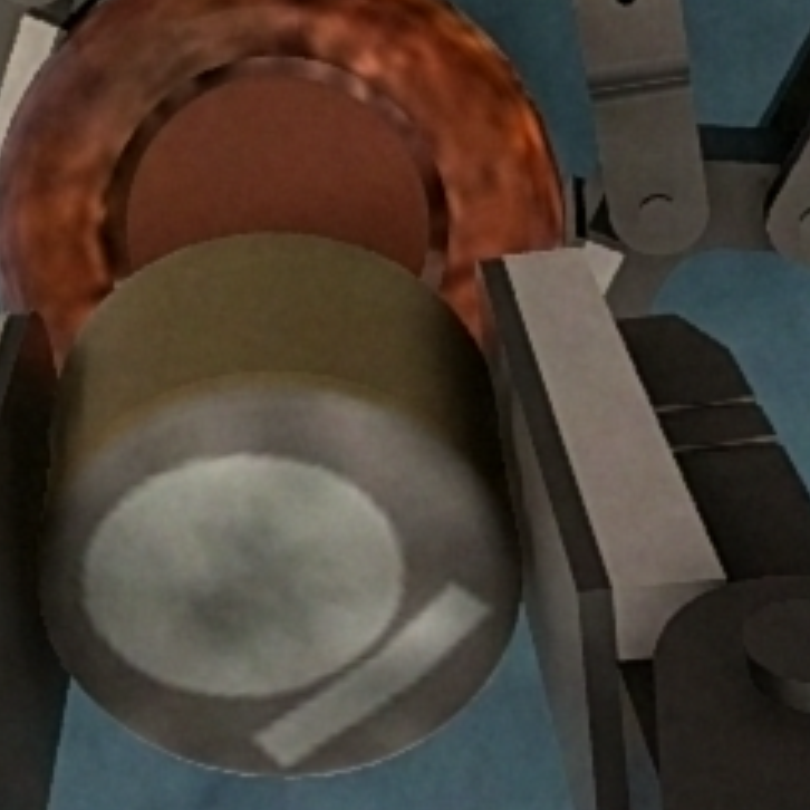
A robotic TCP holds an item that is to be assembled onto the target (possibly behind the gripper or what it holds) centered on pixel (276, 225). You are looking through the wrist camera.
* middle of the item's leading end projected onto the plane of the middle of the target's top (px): (271, 400)

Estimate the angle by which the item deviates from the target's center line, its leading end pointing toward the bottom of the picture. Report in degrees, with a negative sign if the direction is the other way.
-27

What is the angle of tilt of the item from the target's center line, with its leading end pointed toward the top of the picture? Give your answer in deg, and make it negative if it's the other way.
27
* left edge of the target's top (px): (124, 225)
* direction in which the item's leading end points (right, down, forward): [0.07, -0.37, 0.93]
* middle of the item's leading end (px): (273, 428)

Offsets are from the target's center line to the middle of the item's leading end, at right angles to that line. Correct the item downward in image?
No
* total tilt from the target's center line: 27°
